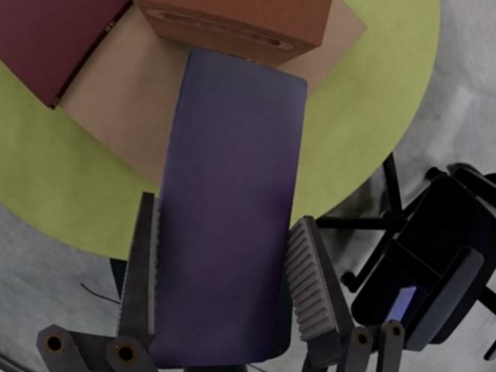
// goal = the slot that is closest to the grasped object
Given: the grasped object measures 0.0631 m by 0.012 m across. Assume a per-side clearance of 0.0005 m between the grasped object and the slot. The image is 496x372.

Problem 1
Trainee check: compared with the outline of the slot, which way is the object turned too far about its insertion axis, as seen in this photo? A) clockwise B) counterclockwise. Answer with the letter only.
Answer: A
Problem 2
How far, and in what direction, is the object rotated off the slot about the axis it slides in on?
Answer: 9 degrees clockwise
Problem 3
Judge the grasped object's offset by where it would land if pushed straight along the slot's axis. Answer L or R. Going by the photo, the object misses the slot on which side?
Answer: R
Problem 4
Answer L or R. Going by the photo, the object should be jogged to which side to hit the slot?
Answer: L
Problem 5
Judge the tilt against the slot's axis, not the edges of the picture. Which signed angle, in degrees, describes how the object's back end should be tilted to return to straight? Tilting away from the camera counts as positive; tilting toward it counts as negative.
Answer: +16°
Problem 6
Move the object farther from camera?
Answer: Yes
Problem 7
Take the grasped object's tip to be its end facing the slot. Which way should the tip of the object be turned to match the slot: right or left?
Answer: Right
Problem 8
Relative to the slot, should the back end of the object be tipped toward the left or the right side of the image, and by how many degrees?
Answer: Toward the left side, 3 degrees
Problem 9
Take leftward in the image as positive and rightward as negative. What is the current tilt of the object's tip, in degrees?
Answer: 3°
